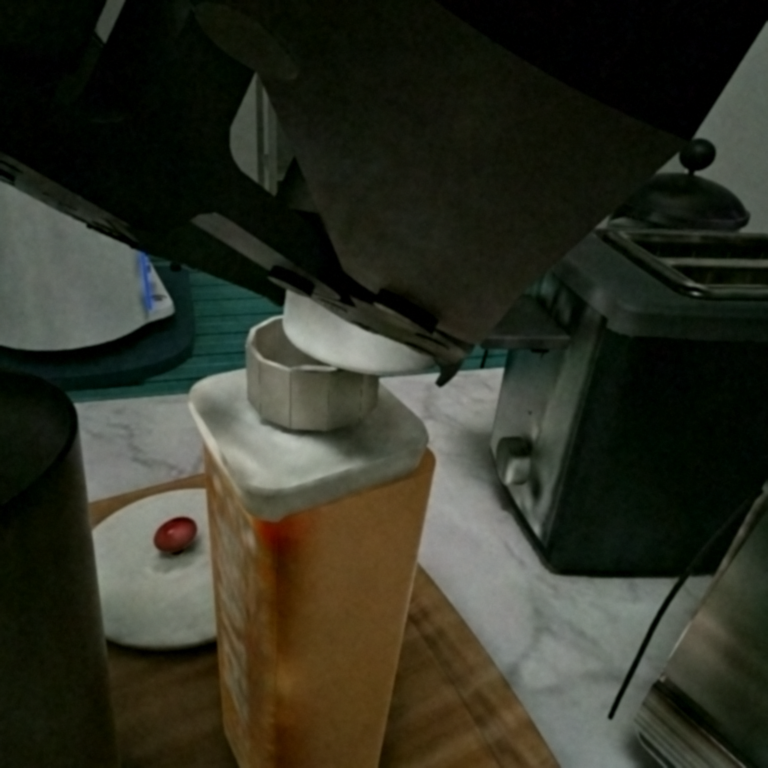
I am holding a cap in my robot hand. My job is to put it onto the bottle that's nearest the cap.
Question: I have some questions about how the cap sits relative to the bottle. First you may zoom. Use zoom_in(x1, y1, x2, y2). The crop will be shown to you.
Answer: zoom_in(80, 20, 550, 490)
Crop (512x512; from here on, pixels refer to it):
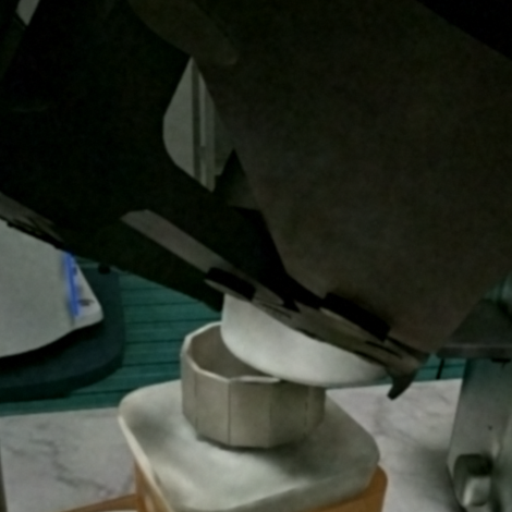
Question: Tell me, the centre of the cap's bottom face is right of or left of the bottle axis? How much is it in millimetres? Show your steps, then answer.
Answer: Lower end at (313, 345), bottle at (256, 348)
Gap along the axis ≈ 8.2 mm
Pushed straight on, it lands at (311, 376)
Its miss has a component of 56.7 px right
Scale that way ≈ 4.15 px/mm
Offset = 56.7 / 4.15 = 13.7 mm
So: right, 13.7 mm
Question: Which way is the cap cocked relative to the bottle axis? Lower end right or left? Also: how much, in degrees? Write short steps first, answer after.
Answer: Lower end at (313, 345)
10 mm back along its center line: (320, 304)
If it were straight, that would be at (316, 304)
The difference has a component of 4.0 px right
At about 4.52 px/mm, that's 4.0 / 4.52 = 0.9 mm
Its tail end leans asin(0.9 / 10) = 5° that way, so its lower end points left
So: left, 5°
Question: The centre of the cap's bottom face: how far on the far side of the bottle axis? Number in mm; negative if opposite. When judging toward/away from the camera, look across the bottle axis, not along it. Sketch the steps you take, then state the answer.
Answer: Lower end at (313, 345), bottle at (256, 348)
Gap along the axis ≈ 8.2 mm
Pushed straight on, it lands at (311, 376)
Its miss has a component of 24.6 px closer to the camera
Scale that way ≈ 1.92 px/mm
Offset = 24.6 / 1.92 = 12.8 mm
So: -12.8
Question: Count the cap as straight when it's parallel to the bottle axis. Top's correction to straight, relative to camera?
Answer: 2° toward the camera.
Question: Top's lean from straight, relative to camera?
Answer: 2° away from the camera.
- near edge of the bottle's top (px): (251, 385)
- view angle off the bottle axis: 63°
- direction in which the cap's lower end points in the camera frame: [-0.16, 0.87, 0.47]
